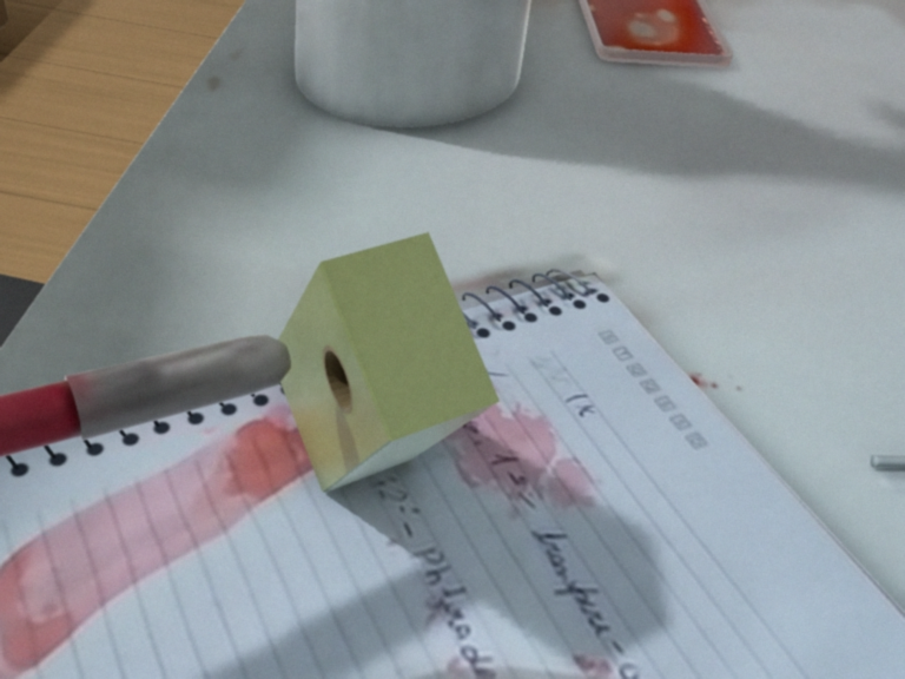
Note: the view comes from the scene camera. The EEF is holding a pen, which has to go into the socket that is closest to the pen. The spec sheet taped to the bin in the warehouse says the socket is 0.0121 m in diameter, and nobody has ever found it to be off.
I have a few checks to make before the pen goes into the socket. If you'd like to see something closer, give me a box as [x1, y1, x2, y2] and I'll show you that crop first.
[40, 180, 410, 550]
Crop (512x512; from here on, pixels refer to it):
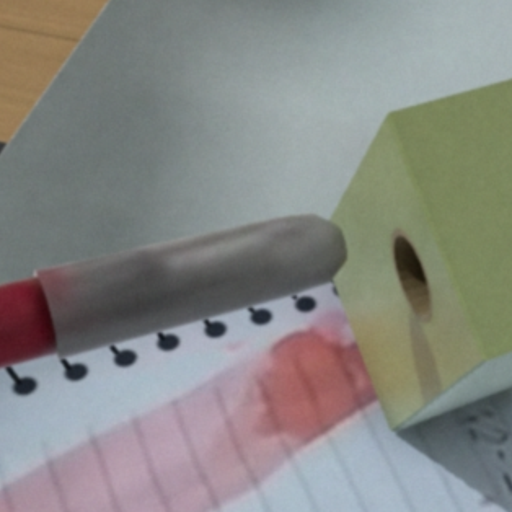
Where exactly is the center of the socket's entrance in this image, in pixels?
[411, 275]
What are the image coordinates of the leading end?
[342, 242]
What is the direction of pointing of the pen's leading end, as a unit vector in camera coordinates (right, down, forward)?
[0.86, -0.22, 0.46]
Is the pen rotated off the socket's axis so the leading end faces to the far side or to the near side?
Far side
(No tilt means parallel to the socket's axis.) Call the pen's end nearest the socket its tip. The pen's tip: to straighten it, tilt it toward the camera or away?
Toward, by 3°.
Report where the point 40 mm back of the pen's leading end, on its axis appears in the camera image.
[51, 314]
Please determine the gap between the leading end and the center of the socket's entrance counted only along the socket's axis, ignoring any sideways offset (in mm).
7.6 mm
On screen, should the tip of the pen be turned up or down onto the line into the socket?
up
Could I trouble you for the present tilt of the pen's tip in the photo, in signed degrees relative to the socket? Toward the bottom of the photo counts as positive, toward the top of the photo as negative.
+3°
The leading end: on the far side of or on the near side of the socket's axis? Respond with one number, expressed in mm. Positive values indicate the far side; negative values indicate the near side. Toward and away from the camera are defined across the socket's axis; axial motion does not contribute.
1.5
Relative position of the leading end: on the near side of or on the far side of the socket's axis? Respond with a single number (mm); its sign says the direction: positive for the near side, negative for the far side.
-1.5
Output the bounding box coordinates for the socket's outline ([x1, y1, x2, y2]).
[393, 235, 429, 316]
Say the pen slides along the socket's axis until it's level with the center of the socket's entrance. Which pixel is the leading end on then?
[392, 226]
